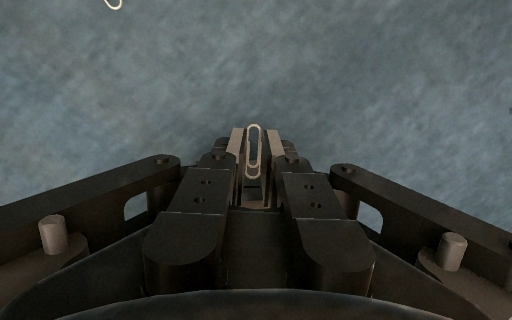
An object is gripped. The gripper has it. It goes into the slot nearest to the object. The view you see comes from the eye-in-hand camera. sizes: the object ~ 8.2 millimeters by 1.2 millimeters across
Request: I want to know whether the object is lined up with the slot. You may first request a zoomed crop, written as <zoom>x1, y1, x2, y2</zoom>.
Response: <zoom>220, 110, 320, 210</zoom>
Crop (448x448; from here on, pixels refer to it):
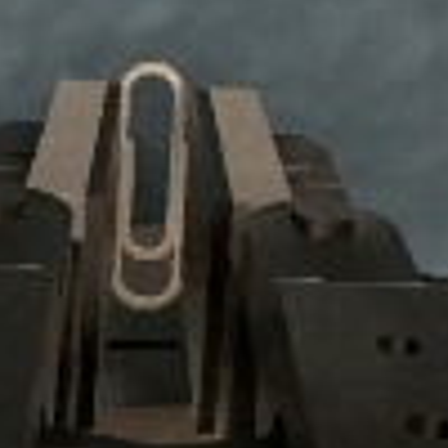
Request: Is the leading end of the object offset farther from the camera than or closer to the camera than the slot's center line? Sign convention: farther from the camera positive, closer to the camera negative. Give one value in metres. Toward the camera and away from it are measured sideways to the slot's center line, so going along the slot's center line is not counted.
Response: +0.0040
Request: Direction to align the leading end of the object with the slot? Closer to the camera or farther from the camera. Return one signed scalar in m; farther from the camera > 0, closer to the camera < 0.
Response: -0.0040
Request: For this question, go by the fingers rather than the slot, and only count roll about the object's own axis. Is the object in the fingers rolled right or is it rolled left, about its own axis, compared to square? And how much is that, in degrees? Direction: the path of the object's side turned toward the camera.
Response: Hard to tell from this view: somewhere between 18° left and 11° right. I'd look again from closer, or from another side.
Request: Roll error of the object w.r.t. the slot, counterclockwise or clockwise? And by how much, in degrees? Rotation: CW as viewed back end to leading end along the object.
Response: Unclear from this view: probably between 15° clockwise and 14° counterclockwise. A closer look or another angle would help.
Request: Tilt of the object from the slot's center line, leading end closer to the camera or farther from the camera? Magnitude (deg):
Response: 0°
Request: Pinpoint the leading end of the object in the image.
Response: [144, 307]
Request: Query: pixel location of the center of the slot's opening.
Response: [141, 344]
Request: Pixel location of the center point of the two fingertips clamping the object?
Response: [151, 195]
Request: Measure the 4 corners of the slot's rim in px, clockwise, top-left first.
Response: [100, 341], [180, 338], [183, 347], [102, 350]
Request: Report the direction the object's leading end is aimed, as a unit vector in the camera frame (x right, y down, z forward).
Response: [-0.06, 0.93, 0.37]
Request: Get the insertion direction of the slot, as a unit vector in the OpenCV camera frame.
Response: [-0.05, 0.92, 0.38]
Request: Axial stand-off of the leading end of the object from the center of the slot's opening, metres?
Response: 0.0027 m
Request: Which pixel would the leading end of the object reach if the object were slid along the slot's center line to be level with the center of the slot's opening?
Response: [143, 328]
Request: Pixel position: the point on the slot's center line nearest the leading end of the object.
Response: [143, 323]
